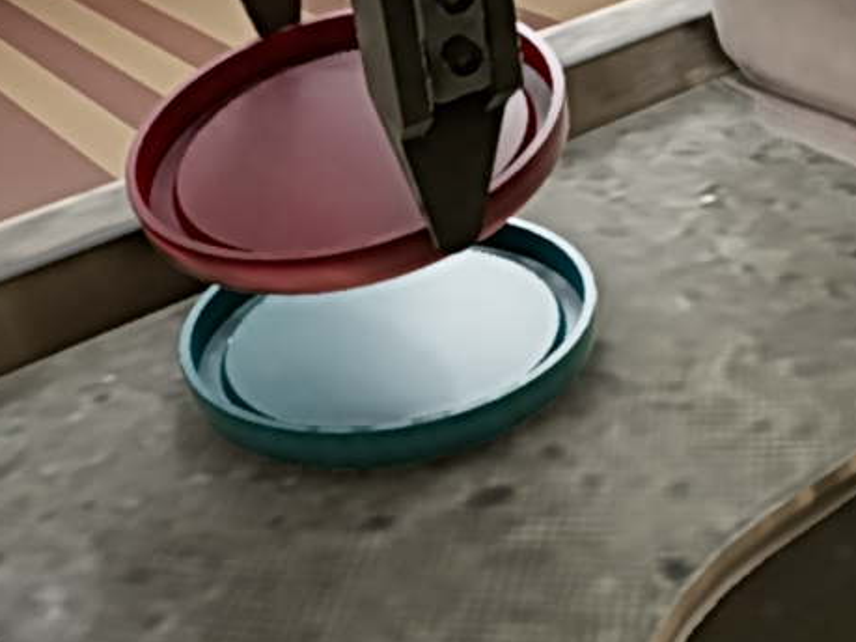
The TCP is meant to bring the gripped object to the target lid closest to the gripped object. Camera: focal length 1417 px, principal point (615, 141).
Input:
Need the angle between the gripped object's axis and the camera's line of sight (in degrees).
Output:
57°

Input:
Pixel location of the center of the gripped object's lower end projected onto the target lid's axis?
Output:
(366, 153)

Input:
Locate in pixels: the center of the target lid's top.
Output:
(390, 306)

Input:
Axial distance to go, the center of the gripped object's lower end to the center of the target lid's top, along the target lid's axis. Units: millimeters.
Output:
34 mm

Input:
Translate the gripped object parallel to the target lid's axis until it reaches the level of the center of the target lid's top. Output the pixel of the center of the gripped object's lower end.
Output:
(382, 306)

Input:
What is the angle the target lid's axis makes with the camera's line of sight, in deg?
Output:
59°

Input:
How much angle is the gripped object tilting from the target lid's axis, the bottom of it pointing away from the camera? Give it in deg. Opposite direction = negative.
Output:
+9

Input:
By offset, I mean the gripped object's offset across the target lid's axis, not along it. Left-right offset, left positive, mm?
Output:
2 mm

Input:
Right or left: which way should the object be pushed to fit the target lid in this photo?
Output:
It should be pushed to the right.

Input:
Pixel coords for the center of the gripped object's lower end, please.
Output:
(357, 154)
